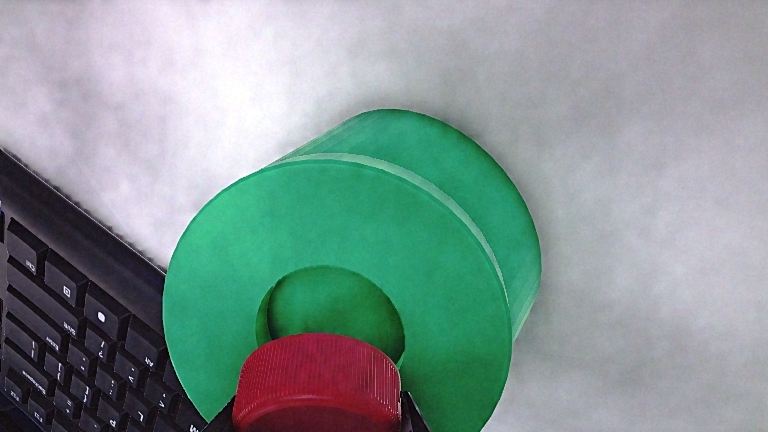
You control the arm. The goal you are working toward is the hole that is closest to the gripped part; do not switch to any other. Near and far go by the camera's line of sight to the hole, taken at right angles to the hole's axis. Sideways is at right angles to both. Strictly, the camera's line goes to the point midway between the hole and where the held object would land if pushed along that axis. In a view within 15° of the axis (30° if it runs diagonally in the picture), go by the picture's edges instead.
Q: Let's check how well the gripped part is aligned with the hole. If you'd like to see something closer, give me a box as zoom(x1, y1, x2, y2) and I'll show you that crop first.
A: zoom(230, 162, 500, 432)
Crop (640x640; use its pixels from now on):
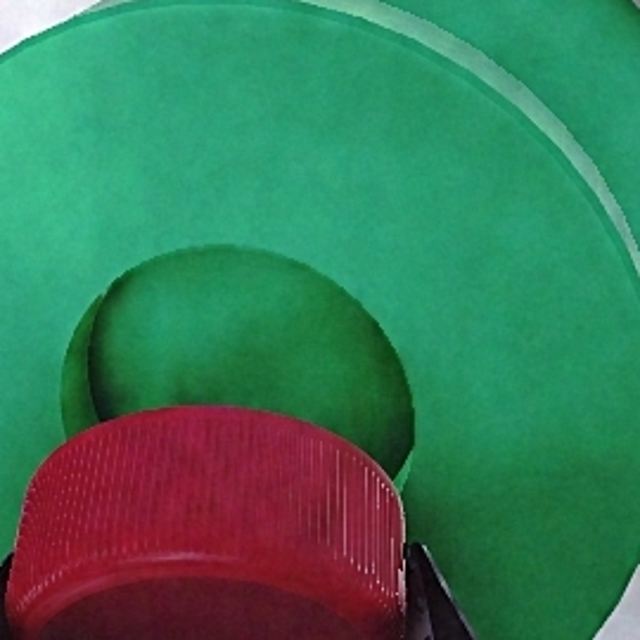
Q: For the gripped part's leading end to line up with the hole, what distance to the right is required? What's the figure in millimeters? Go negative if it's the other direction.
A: -2.8
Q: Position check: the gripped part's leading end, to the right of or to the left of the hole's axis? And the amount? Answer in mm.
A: 2.8 mm right
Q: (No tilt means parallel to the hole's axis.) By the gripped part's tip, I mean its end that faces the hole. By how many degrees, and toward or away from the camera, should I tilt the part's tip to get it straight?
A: 20 degrees, away from the camera.
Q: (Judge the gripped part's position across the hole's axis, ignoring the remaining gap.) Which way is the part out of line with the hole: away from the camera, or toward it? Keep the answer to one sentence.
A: It is out of line away from the camera.
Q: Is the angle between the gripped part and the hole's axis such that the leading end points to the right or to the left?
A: left
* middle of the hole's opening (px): (234, 417)
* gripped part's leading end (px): (215, 524)
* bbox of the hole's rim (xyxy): [60, 245, 413, 578]
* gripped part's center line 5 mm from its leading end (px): (210, 579)
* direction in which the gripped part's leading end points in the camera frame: [-0.01, -0.64, 0.77]
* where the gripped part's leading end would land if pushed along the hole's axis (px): (256, 440)
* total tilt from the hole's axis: 27 degrees
